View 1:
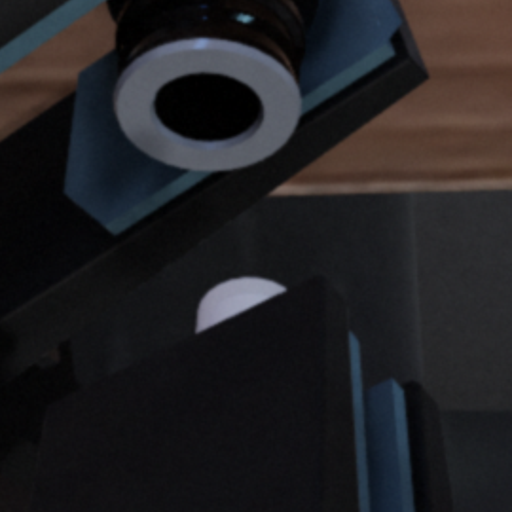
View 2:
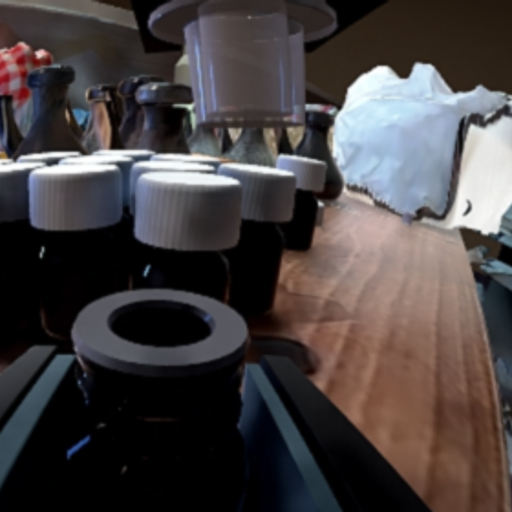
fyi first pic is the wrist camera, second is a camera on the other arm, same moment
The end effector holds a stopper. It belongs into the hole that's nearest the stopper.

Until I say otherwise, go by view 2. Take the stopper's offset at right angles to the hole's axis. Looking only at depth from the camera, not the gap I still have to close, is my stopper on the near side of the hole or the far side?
It's on the far side.
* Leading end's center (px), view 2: (250, 124)
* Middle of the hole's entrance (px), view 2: (161, 321)
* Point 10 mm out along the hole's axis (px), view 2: (165, 230)
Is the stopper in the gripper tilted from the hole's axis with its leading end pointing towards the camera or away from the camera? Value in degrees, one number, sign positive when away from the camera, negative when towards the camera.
-6
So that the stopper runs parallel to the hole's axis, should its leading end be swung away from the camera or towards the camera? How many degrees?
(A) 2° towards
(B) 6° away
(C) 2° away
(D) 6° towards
B
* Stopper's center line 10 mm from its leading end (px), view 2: (243, 27)
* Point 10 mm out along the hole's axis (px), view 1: (203, 187)
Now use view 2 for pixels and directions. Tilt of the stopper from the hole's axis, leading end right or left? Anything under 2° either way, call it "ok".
Right
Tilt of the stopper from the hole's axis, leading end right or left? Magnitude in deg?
Right, 8°
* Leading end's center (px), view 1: (249, 314)
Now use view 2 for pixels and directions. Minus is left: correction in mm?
-7.2 mm
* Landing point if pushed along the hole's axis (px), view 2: (228, 322)
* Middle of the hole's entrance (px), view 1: (206, 111)
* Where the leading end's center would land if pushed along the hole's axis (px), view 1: (252, 149)
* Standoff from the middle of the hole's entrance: 21.1 mm
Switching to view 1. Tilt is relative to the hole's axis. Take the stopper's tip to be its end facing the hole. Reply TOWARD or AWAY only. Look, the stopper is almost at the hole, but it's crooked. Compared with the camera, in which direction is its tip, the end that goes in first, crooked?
AWAY
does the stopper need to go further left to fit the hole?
yes
